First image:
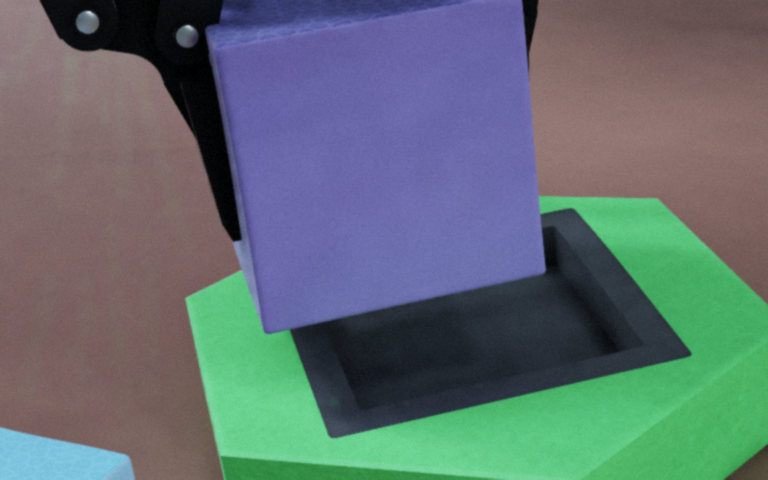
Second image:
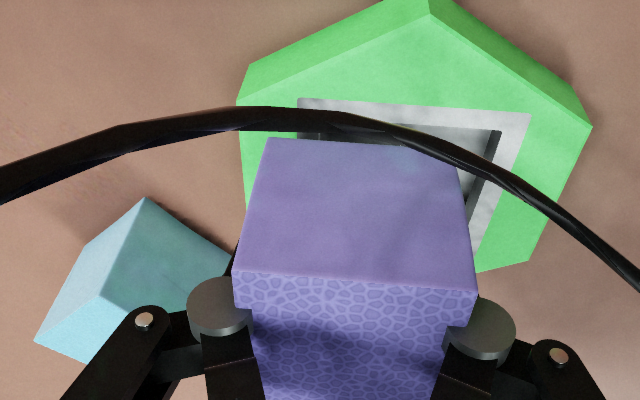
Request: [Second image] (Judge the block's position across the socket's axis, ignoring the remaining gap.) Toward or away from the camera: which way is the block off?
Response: Toward the camera
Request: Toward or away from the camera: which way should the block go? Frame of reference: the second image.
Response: Away from the camera
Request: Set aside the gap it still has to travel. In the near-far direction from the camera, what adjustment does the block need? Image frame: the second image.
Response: Move it farther from the camera.
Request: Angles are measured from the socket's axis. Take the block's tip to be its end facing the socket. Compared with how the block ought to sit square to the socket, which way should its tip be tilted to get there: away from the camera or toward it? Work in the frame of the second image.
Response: Toward it
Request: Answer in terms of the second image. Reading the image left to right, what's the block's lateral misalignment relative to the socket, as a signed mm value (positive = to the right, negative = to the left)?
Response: -17.3 mm
